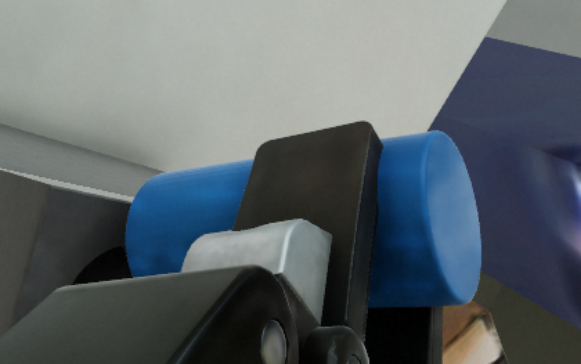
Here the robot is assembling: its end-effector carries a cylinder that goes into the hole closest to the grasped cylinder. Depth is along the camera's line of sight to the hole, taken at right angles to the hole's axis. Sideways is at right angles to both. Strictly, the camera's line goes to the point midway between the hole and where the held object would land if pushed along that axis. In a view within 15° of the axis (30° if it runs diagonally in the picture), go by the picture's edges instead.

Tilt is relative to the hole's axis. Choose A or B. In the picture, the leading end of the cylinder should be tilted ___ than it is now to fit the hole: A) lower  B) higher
B
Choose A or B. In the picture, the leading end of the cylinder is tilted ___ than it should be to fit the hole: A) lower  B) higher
A
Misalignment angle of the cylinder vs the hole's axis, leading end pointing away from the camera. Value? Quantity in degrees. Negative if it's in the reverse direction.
-9.2
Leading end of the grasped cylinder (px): (170,241)
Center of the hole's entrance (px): (124,313)
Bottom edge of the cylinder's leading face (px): (159,312)
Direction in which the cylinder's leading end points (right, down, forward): [-0.84, 0.18, 0.52]
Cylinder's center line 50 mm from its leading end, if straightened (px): (357,304)
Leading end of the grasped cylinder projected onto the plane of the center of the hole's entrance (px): (145,232)
